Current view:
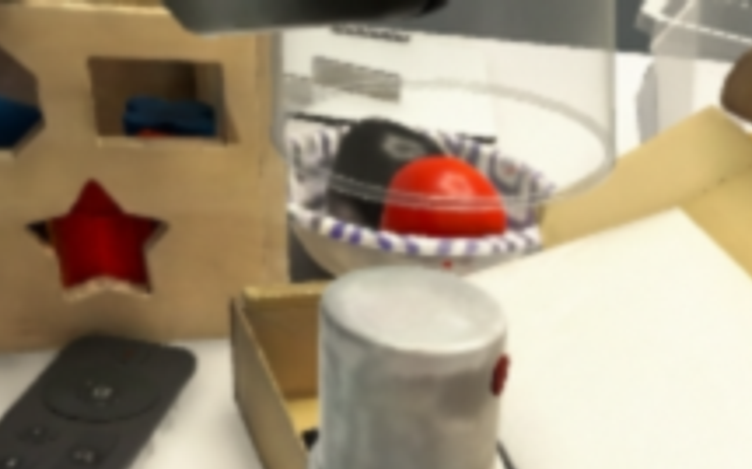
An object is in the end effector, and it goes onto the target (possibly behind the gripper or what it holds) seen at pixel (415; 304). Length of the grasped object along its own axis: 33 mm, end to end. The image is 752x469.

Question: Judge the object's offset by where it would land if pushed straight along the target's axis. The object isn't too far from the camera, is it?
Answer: No, it isn't.

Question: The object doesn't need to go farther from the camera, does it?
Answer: Yes, it does.

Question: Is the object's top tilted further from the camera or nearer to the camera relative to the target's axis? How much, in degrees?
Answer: 1 degree nearer

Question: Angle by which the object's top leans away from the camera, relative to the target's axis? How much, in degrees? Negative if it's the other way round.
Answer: -1

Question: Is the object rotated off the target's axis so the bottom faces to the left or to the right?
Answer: right

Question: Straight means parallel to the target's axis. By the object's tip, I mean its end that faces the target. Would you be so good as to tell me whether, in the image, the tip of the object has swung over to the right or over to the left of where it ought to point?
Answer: It has swung 4° over to the right.

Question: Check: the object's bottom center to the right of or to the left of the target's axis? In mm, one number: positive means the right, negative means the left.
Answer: 2.0

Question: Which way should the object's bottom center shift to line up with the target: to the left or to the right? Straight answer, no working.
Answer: left
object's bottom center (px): x=448, y=143
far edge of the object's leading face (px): x=450, y=88
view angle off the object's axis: 70 degrees
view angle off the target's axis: 64 degrees
